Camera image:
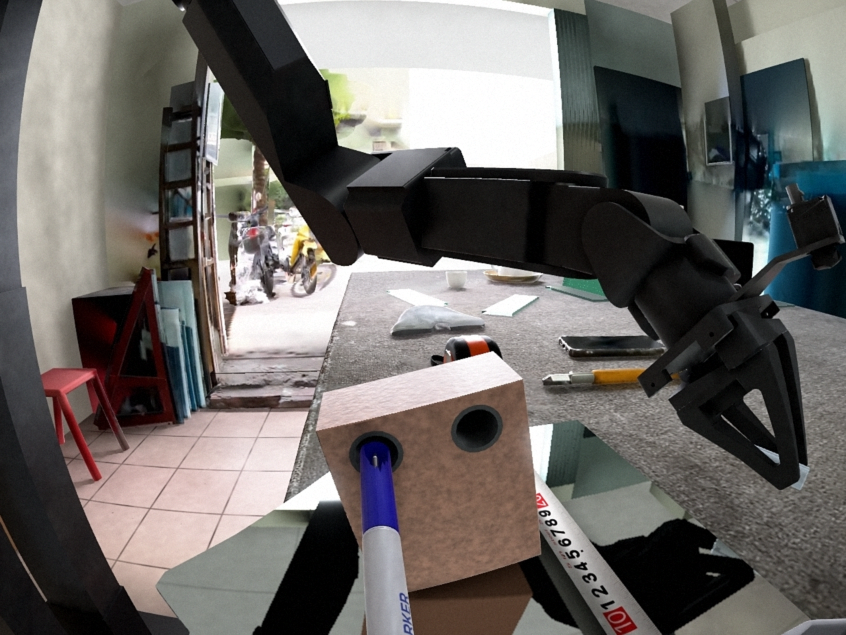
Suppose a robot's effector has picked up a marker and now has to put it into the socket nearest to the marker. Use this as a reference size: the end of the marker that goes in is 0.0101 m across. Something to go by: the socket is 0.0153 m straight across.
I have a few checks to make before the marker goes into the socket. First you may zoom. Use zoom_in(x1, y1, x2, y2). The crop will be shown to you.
zoom_in(330, 390, 460, 520)
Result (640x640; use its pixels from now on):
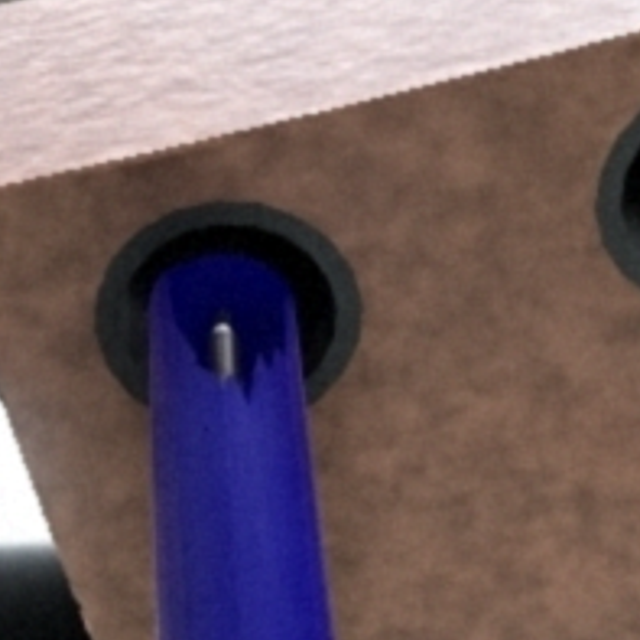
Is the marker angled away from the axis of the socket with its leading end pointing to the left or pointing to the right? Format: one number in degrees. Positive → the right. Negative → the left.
1
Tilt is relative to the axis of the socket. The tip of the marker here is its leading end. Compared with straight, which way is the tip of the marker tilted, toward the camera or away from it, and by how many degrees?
Toward the camera, 8°
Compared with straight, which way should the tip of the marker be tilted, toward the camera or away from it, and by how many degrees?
Away from the camera, 8°
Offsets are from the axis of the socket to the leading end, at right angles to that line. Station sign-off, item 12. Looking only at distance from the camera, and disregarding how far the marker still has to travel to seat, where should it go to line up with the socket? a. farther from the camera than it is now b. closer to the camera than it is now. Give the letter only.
a
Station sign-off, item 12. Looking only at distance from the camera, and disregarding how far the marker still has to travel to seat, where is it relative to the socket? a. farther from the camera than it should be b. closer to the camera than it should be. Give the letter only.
b
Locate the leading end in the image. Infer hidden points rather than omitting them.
[221, 307]
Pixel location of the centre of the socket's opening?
[228, 319]
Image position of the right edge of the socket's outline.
[337, 310]
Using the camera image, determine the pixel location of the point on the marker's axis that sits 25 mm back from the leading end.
[239, 559]
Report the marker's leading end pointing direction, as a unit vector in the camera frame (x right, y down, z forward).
[-0.14, -0.34, 0.93]
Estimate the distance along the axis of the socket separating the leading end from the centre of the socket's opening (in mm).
2 mm
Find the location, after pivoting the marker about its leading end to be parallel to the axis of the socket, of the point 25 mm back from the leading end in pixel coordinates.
[239, 513]
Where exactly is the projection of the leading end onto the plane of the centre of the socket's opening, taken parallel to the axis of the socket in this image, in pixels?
[219, 291]
